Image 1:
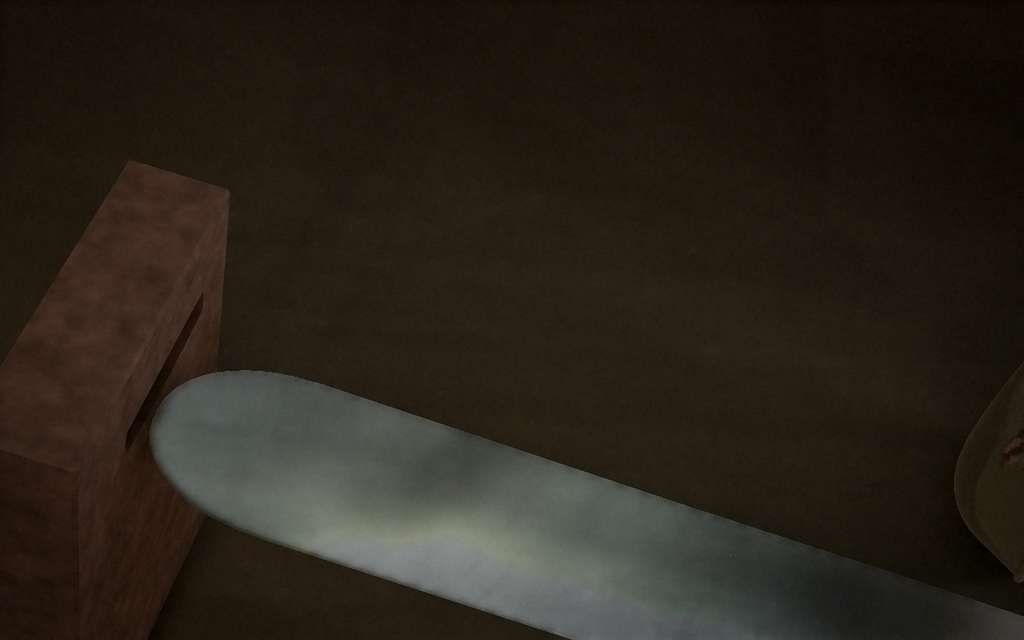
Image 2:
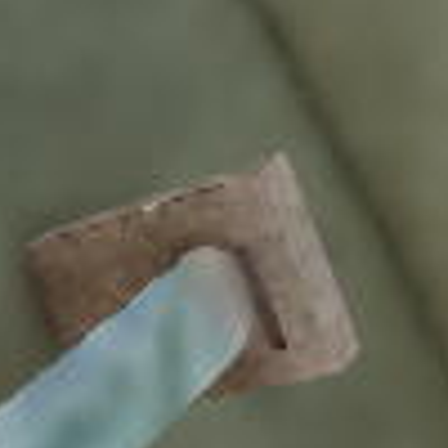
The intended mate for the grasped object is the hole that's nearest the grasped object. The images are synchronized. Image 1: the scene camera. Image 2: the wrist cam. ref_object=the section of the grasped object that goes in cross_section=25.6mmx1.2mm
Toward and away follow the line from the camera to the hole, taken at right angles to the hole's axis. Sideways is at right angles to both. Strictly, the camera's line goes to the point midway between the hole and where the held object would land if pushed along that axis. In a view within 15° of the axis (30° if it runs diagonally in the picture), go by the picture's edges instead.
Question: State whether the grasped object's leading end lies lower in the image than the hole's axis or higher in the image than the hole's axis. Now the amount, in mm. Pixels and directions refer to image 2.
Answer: 6.7 mm higher
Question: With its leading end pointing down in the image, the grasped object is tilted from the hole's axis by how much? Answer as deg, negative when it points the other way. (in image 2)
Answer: 0
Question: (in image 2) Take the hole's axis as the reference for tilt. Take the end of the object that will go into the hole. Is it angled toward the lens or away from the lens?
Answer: Toward the lens
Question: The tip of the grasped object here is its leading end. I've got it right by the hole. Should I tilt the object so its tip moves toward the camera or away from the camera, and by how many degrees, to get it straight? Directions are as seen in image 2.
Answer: Tip away from the camera, 6°
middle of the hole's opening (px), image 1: [166, 370]
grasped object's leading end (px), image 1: [154, 414]
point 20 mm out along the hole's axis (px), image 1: [301, 412]
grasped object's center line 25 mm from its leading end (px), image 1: [327, 470]
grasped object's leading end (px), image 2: [243, 276]
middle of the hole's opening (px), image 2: [259, 298]
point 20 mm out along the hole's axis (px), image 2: [226, 331]
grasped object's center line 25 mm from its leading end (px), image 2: [194, 322]
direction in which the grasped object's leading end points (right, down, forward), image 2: [0.59, -0.33, 0.74]
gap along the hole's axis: 1.1 mm
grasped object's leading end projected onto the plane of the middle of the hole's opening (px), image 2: [245, 275]
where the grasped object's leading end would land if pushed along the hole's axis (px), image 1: [147, 411]
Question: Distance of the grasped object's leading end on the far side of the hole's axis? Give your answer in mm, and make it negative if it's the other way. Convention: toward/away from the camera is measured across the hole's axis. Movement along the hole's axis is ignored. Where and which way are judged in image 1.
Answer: -3.2
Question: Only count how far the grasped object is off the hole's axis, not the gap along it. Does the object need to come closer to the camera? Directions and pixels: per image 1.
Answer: No.
